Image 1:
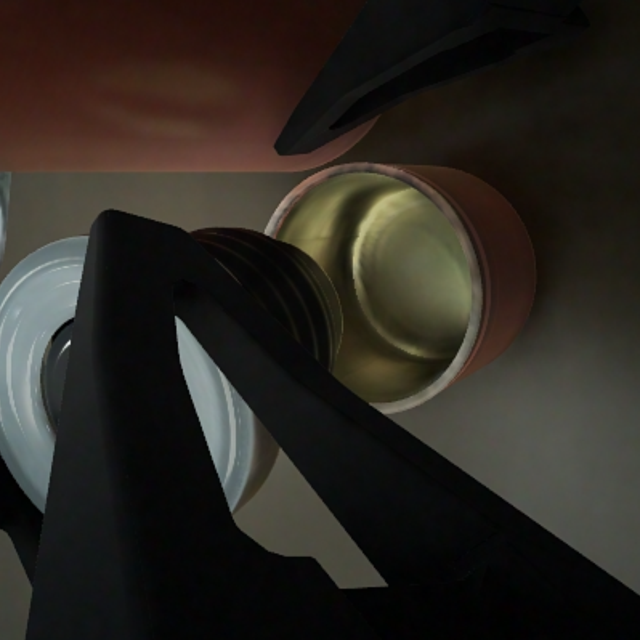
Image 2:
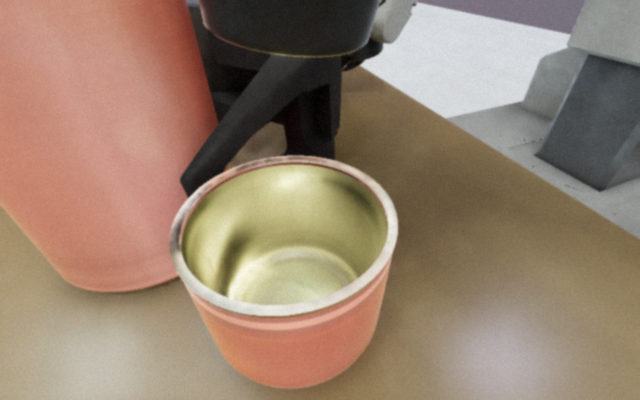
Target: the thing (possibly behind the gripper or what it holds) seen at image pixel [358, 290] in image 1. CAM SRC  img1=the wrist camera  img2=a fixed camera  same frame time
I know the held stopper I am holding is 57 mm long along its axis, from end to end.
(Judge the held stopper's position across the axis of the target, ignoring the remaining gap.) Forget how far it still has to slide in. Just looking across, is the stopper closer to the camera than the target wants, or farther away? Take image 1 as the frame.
closer

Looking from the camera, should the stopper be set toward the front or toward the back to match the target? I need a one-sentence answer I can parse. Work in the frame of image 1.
It should be set toward the back.

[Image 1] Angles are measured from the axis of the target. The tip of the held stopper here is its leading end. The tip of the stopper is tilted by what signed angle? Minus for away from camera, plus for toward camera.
-4.5°

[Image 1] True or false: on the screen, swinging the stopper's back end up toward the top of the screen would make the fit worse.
False

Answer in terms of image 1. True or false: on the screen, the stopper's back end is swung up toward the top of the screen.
False

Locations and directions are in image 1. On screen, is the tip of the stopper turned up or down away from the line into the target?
up
